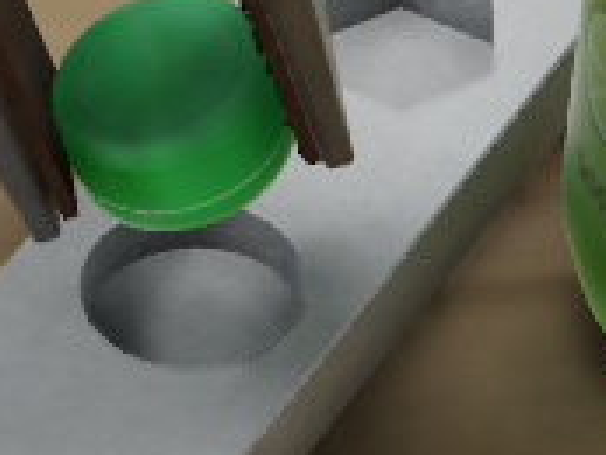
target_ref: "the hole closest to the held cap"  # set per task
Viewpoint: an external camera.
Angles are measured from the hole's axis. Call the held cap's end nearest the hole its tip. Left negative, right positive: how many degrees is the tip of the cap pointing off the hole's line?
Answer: 14°
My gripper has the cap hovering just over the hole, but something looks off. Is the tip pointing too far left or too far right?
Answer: Too far right.
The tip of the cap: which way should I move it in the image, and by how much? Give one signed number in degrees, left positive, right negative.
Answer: 14°
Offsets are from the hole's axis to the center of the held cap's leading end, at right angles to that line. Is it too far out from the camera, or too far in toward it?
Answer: Too far in toward the camera, 3 mm.
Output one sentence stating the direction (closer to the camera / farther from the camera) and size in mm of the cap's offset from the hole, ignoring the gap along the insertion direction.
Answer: The cap is 3 mm closer to the camera.
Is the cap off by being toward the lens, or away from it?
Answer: Toward the lens, 3 mm.
